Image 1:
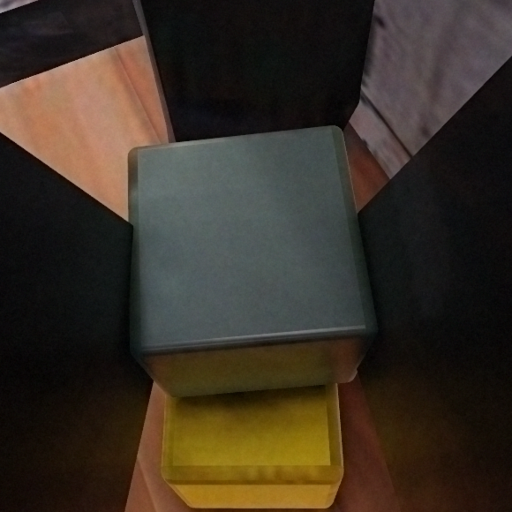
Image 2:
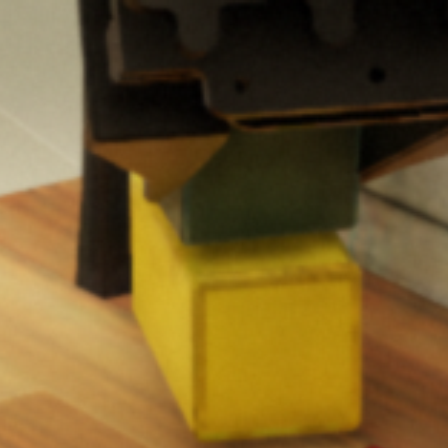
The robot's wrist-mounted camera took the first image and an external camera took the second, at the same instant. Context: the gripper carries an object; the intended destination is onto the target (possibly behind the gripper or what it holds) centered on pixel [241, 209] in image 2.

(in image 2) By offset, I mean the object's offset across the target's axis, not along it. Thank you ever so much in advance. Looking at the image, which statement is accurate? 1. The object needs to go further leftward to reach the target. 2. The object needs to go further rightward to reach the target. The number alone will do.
1

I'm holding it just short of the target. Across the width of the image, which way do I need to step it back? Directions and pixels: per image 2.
To the left.

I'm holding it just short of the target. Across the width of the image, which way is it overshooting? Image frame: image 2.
To the right.

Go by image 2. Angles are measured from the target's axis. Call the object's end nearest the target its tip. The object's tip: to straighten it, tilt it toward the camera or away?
Toward, by 6°.

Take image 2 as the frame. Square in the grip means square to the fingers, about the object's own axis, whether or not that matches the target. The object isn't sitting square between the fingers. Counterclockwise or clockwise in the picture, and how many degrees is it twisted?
Counterclockwise, 2°

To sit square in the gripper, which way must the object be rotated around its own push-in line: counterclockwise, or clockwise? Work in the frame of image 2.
It must be rotated clockwise, by 2 degrees.

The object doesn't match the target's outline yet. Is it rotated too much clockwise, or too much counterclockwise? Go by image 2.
It's rotated too much counterclockwise.

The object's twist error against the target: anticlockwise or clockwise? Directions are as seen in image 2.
The twist error is anticlockwise.

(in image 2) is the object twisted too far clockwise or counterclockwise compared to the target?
counterclockwise

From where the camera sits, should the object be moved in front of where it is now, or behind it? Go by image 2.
behind
